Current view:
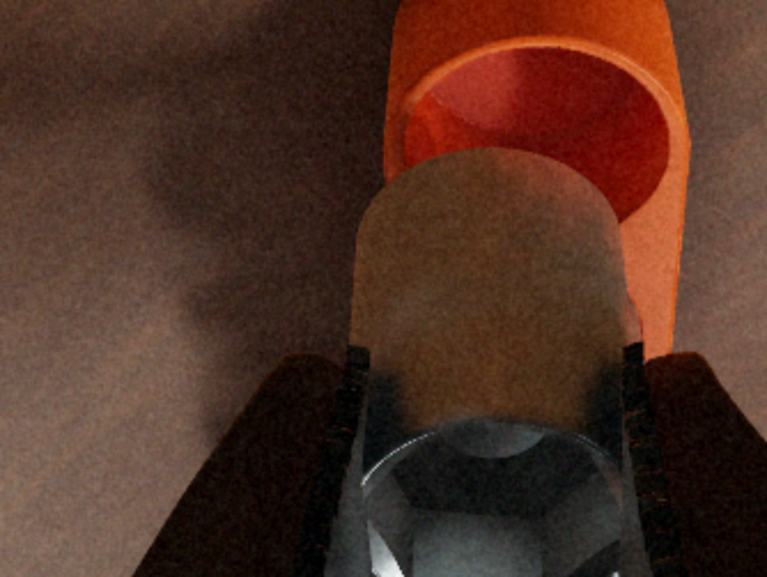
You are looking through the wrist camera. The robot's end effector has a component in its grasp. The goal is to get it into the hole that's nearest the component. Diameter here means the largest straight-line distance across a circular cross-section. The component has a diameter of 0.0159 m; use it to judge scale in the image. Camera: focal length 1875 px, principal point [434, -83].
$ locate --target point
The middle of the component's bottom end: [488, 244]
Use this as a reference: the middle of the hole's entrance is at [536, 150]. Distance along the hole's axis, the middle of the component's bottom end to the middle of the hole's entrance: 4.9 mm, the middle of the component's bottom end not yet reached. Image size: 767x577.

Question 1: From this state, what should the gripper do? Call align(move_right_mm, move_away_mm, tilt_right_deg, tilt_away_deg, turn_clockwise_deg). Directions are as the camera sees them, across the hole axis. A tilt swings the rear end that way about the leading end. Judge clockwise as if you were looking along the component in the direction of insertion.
align(3.0, -3.0, -1, 3, 0)
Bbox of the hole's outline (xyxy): [405, 50, 667, 244]
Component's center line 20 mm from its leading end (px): [497, 514]
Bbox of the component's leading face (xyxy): [356, 141, 621, 340]
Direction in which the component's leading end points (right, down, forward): [0.00, -0.54, 0.84]
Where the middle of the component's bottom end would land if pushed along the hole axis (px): [487, 187]
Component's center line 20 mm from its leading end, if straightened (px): [492, 527]
